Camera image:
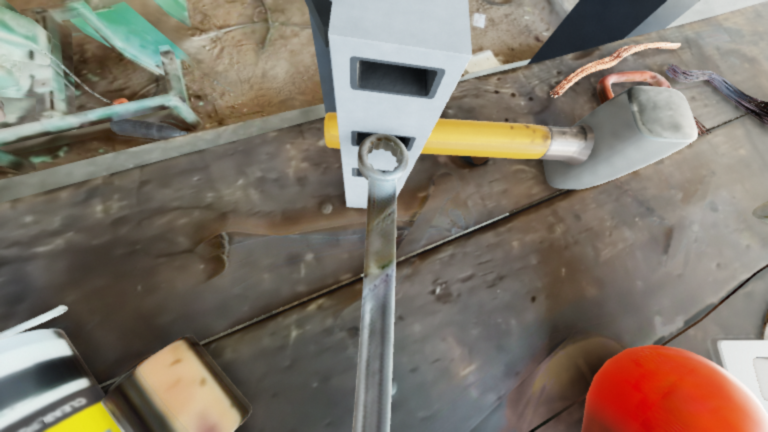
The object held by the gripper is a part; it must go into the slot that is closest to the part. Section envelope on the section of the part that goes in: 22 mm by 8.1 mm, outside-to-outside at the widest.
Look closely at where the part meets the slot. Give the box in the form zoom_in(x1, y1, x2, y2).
zoom_in(280, 50, 480, 250)
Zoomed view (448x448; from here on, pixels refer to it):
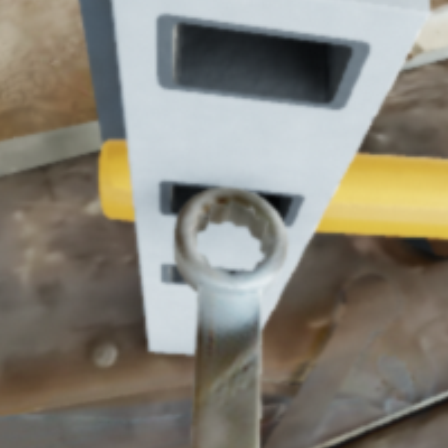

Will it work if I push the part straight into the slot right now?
Not yet. Shift the part 4 mm to the far side. Then push it straight in.

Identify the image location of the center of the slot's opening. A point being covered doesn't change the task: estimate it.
[230, 205]

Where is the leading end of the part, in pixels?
[230, 197]

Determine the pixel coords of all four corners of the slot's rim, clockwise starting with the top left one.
[170, 184], [293, 196], [282, 224], [170, 213]

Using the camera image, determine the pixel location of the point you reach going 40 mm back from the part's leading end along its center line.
[220, 388]

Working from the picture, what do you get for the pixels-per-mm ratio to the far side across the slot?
2.7

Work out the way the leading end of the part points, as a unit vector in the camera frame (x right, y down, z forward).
[0.05, -0.96, 0.28]

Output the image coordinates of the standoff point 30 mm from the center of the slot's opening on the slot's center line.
[223, 342]

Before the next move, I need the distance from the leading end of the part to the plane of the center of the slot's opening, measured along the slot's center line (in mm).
0 mm

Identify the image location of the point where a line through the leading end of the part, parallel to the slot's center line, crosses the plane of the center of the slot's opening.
[230, 195]
